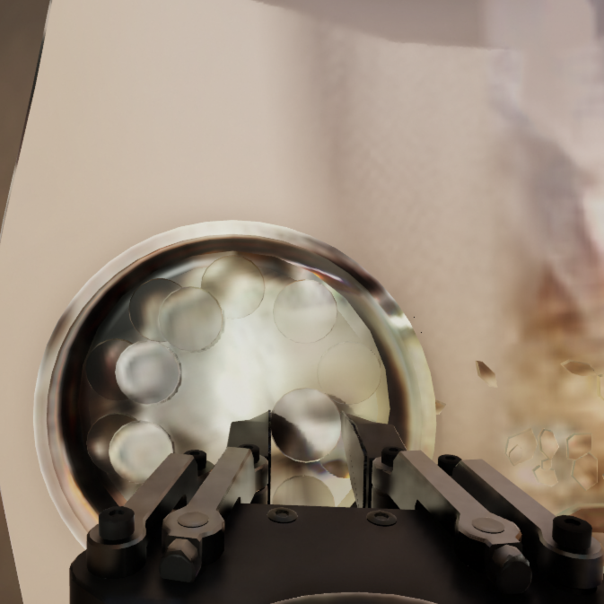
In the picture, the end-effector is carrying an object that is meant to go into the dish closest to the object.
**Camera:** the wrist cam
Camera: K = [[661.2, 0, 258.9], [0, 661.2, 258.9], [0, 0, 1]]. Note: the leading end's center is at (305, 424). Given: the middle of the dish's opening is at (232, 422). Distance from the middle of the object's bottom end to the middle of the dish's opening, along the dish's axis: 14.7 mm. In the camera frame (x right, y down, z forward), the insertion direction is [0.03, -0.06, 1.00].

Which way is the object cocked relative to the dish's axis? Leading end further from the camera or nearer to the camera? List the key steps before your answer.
Leading end at (305, 424)
10 mm back along its center line: (307, 423)
If it were straight, that would be at (306, 434)
The difference has a component of 10.1 px nearer to the camera
At about 2.98 px/mm, that's 10.1 / 2.98 = 3.4 mm
Its rear end leans asin(3.4 / 10) = 20° that way, so its leading end points further from the camera
Final answer: further

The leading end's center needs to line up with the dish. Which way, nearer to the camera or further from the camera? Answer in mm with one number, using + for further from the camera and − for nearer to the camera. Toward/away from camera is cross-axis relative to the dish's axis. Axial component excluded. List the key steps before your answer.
Leading end at (305, 424), dish at (232, 422)
Gap along the axis ≈ 14.7 mm
Pushed straight in, it lands at (303, 412)
Its miss has a component of 14.6 px nearer to the camera
Scale that way ≈ 2.67 px/mm
Offset = 14.6 / 2.67 = 5.5 mm
Final answer: +5.5
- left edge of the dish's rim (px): (46, 410)
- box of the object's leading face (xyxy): [269, 387, 341, 462]
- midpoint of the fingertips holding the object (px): (305, 417)
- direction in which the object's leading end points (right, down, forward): [0.01, 0.28, 0.96]
